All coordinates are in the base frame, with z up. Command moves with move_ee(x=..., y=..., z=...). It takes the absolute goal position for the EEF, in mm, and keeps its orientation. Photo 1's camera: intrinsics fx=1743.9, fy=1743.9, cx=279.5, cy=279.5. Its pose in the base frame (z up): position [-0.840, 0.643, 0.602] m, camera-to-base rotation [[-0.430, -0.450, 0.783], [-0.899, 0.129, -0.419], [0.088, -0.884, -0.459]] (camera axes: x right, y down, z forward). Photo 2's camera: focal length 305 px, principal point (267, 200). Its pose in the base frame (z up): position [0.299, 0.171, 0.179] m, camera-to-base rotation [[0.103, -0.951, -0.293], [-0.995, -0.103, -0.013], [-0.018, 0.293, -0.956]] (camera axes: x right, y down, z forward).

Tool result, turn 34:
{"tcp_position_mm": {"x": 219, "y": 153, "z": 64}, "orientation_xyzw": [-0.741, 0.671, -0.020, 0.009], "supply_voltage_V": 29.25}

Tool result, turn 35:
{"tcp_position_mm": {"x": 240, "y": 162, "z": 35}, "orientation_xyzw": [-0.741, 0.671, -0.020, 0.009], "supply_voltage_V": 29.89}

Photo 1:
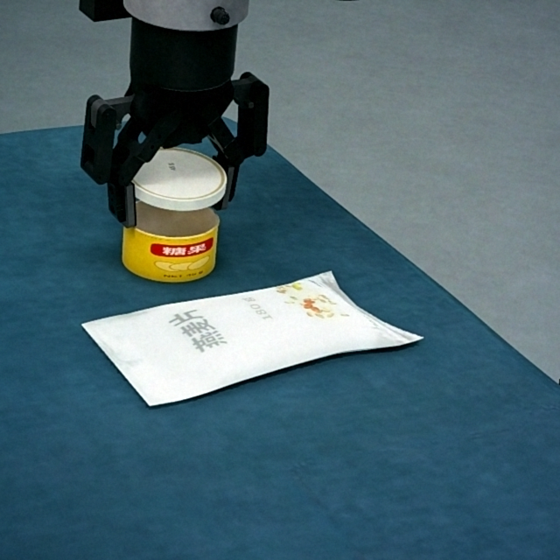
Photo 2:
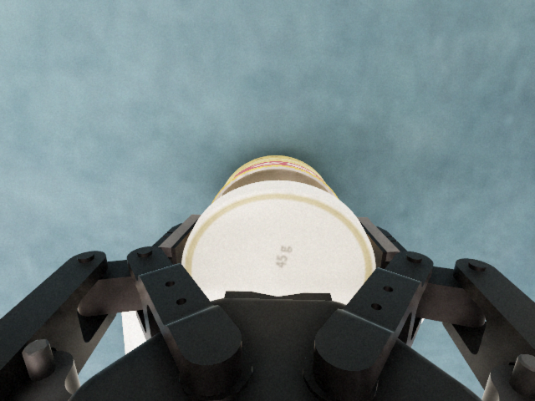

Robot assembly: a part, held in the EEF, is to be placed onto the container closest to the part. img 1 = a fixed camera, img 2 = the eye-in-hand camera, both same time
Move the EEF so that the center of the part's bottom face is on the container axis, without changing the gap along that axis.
move_ee(x=241, y=163, z=35)

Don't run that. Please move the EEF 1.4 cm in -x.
move_ee(x=226, y=162, z=35)

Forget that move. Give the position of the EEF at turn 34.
{"x": 219, "y": 153, "z": 64}
